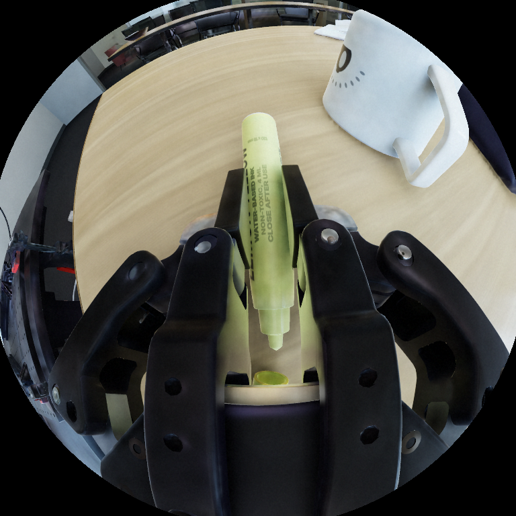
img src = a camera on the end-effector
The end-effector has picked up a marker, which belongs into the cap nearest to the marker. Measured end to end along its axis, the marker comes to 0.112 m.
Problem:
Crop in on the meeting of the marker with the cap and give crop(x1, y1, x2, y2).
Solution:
crop(210, 270, 360, 420)
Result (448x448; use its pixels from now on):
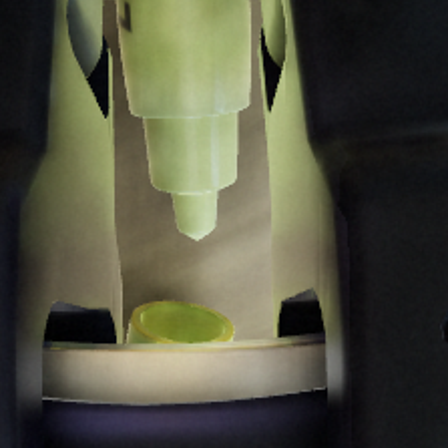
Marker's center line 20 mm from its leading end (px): x=189, y=102
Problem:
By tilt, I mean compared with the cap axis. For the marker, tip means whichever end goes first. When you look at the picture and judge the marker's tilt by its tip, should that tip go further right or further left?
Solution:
The tip should go further left.
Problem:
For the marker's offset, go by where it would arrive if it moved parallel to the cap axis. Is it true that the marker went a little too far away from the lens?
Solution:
No
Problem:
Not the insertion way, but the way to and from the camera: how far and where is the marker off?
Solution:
3 mm too close to the camera
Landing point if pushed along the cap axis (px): x=179, y=331
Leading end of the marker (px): x=197, y=240
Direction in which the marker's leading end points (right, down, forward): [0.07, 0.99, -0.11]
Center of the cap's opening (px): x=183, y=322
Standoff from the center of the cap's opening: 1.5 cm
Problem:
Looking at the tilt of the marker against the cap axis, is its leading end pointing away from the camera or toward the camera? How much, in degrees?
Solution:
4.4° away
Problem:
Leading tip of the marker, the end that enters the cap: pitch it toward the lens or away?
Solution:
Toward the lens
